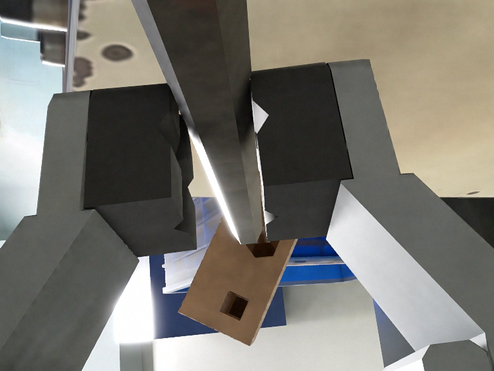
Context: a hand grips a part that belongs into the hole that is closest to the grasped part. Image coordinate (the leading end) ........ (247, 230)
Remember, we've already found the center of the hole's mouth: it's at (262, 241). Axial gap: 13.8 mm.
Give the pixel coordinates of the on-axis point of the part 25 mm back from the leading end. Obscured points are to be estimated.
(243, 216)
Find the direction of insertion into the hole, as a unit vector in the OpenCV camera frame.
[0.05, 0.27, 0.96]
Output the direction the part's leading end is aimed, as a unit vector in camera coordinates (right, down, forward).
[0.04, 0.26, 0.97]
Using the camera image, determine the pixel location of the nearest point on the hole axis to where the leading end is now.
(261, 235)
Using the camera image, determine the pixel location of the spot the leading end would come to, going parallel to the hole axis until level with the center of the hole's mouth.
(249, 237)
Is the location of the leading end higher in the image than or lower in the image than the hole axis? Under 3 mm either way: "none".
none
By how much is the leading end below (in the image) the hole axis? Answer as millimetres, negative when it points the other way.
-1.6
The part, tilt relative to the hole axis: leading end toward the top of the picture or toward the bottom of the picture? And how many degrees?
Up, 0.8°
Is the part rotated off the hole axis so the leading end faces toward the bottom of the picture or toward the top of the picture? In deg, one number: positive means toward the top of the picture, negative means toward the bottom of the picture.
0.8
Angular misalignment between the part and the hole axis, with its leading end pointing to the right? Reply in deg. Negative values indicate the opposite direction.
-0.6
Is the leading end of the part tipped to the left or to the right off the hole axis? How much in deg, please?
Left, 0.6°
